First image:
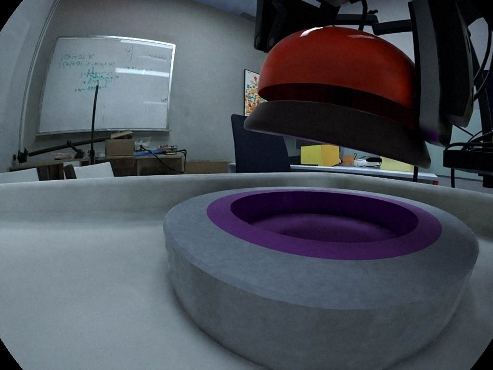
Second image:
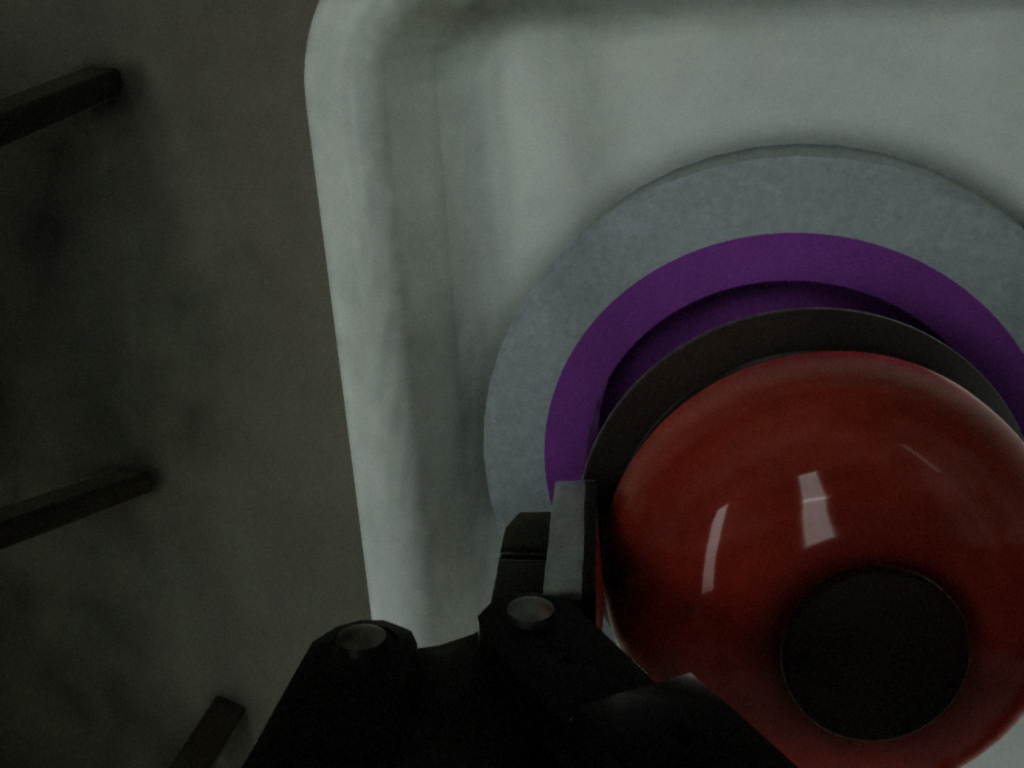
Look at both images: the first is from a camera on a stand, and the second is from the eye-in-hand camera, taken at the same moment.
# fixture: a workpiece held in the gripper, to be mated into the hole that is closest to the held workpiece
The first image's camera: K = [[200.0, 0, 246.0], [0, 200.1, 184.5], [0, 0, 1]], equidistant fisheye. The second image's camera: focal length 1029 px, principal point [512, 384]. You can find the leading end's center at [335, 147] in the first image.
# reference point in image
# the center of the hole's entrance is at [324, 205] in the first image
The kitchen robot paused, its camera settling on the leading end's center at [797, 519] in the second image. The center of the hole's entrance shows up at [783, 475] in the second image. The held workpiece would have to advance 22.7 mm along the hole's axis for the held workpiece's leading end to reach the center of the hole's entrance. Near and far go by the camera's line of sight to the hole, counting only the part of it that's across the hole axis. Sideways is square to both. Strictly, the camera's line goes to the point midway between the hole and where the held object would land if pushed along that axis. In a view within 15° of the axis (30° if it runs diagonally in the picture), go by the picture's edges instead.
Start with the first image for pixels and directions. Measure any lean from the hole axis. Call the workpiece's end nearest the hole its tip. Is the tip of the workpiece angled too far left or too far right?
Too far left
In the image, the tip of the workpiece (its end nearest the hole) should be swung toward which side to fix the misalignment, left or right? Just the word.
right
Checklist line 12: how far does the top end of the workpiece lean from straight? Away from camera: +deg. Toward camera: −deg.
-5°
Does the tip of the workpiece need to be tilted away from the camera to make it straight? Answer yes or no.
no
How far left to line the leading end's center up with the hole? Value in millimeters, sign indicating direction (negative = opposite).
3.4
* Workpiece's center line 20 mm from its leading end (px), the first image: [343, 96]
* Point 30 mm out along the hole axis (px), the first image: [326, 127]
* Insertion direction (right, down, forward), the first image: [-0.01, 0.99, 0.12]
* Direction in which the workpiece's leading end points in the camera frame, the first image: [-0.14, 0.95, 0.27]
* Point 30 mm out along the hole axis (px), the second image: [781, 553]
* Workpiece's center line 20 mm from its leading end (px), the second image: [825, 575]
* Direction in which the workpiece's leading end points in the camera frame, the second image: [0.07, -0.27, 0.96]
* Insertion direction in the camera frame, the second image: [0.25, -0.33, 0.91]
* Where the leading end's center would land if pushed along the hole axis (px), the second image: [797, 463]
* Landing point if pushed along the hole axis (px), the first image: [332, 206]
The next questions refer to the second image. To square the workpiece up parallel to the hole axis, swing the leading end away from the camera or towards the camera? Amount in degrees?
3° towards
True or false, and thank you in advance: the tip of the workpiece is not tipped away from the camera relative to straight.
False
